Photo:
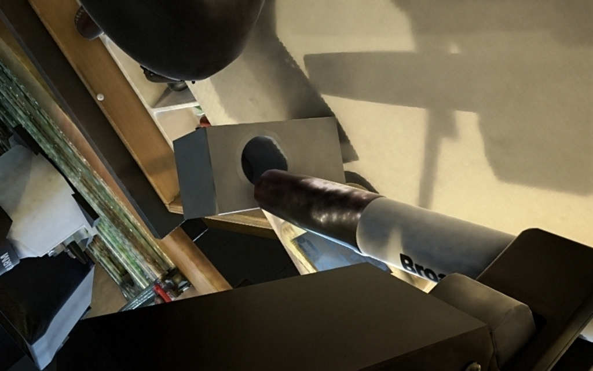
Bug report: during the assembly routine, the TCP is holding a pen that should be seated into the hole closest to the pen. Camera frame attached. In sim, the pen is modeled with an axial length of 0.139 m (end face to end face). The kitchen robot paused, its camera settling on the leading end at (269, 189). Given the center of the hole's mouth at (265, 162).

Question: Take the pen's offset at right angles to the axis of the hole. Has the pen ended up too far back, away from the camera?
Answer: No
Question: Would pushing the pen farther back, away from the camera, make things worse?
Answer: No
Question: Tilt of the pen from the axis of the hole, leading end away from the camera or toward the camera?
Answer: Toward
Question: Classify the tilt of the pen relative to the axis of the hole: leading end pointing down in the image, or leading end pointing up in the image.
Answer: Up
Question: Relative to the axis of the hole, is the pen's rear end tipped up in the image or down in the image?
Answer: Down
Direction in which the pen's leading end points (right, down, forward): [-0.66, -0.21, 0.73]
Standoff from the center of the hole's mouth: 6.8 mm
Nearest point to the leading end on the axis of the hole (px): (274, 159)
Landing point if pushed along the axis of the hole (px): (260, 191)
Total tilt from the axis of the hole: 20°
